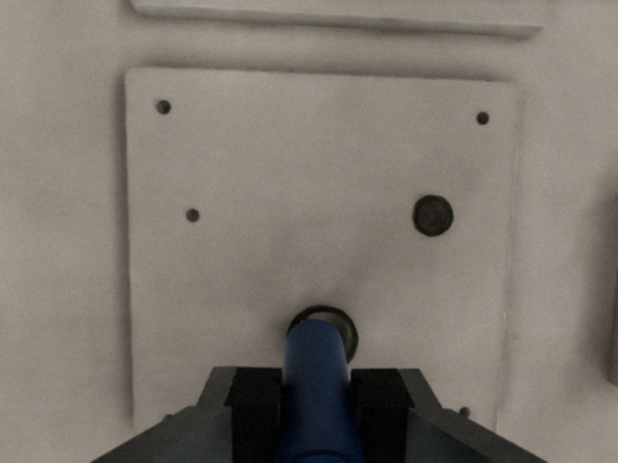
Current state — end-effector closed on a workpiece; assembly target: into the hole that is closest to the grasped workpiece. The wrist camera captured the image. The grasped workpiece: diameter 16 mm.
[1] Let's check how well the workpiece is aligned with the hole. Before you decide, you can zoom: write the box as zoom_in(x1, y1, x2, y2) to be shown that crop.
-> zoom_in(190, 193, 460, 463)
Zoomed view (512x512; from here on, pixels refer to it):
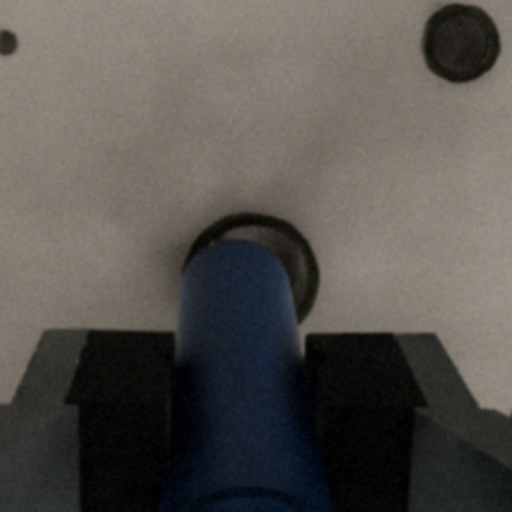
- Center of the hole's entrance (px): (251, 281)
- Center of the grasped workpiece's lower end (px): (234, 287)
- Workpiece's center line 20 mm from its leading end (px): (238, 368)
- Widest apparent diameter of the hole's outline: 115 px
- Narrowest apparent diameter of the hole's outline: 109 px
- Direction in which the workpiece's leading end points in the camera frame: [-0.01, -0.22, 0.98]
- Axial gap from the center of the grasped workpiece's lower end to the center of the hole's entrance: 7 mm
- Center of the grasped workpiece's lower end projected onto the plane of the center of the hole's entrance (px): (230, 271)
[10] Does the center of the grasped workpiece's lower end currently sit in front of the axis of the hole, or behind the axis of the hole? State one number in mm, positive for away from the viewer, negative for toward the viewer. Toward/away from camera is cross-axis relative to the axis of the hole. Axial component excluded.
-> -2
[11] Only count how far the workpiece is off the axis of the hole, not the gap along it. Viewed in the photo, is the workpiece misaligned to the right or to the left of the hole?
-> Left
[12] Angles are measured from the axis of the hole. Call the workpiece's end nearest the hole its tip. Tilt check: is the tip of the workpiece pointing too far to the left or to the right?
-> right
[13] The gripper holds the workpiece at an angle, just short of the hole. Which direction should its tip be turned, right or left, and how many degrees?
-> Left, 5 degrees
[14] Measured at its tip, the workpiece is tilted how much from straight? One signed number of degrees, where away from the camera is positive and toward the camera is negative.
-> -6°
